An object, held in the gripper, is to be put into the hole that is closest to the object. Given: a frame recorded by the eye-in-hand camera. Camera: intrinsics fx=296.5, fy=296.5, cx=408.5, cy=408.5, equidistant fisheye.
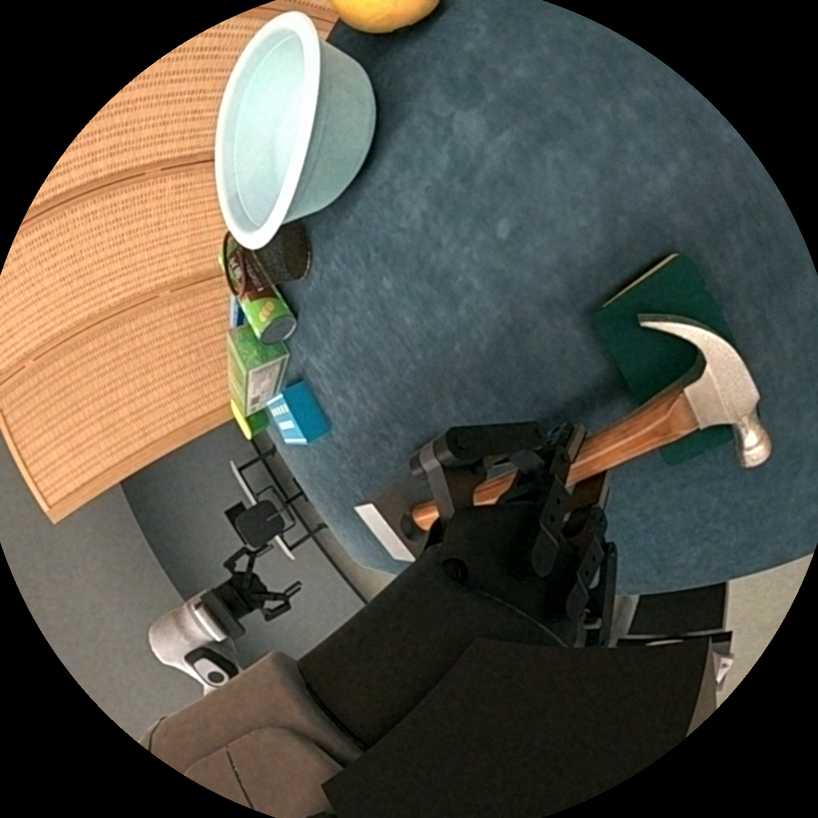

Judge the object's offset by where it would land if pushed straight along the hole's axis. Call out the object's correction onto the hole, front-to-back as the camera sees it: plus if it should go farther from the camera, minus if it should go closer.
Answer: -10.8 mm
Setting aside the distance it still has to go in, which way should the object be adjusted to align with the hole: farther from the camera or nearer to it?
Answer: Nearer
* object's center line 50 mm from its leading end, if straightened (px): (451,514)
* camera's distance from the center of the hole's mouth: 31.1 cm
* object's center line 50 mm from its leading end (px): (450,509)
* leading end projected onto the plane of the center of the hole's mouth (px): (420,518)
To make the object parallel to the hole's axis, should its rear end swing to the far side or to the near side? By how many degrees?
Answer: far side, 1 degree
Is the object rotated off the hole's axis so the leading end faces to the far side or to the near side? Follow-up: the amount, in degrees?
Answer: far side, 1 degree
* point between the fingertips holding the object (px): (581,458)
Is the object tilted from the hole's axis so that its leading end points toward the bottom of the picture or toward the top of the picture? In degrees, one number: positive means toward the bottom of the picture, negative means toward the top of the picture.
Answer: 5
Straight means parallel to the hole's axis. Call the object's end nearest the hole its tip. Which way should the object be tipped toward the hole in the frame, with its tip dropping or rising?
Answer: rising
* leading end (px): (422,517)
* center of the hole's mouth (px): (412,527)
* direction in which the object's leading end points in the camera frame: [-0.47, 0.45, 0.76]
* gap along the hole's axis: 0.0036 m
